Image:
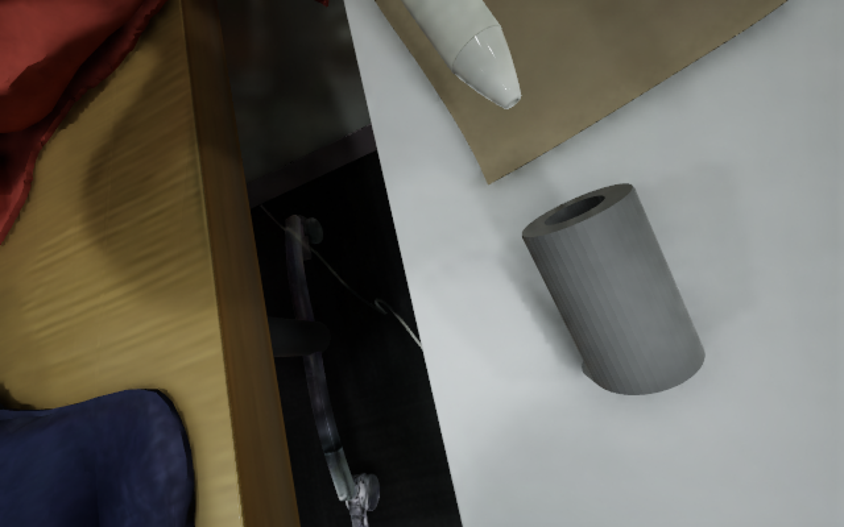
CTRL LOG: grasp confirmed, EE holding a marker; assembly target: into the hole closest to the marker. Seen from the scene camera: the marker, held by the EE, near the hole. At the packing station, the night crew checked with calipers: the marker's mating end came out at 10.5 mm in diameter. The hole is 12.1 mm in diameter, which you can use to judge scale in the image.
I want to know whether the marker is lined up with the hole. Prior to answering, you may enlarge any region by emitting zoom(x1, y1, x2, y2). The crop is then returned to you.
zoom(330, 0, 790, 460)
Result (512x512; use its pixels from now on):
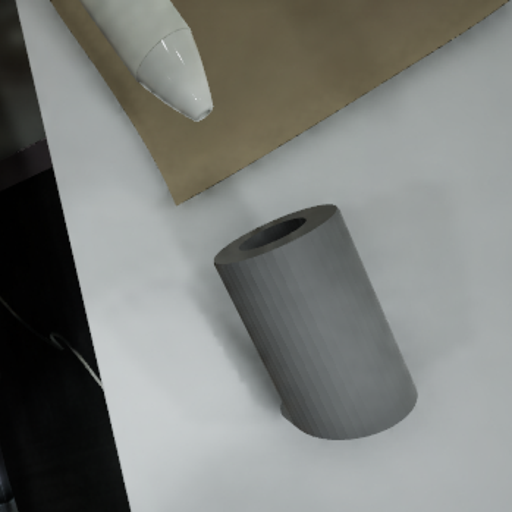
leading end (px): (204, 114)
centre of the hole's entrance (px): (271, 234)
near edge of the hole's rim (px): (274, 241)
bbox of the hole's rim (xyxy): [238, 217, 306, 250]
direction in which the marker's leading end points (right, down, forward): [0.56, 0.83, -0.07]
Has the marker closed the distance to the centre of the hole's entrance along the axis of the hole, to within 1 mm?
no
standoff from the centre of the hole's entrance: 23 mm
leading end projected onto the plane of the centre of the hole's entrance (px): (267, 248)
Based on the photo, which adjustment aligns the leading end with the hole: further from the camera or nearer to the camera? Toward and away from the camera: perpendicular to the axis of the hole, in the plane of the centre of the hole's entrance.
further
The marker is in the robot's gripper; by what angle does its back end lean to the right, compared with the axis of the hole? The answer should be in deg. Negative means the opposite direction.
-10
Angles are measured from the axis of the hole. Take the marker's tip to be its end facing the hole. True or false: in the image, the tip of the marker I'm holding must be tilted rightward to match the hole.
False
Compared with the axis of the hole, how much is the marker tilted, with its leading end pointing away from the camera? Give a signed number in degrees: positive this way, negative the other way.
-10
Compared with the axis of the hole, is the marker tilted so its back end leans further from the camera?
yes
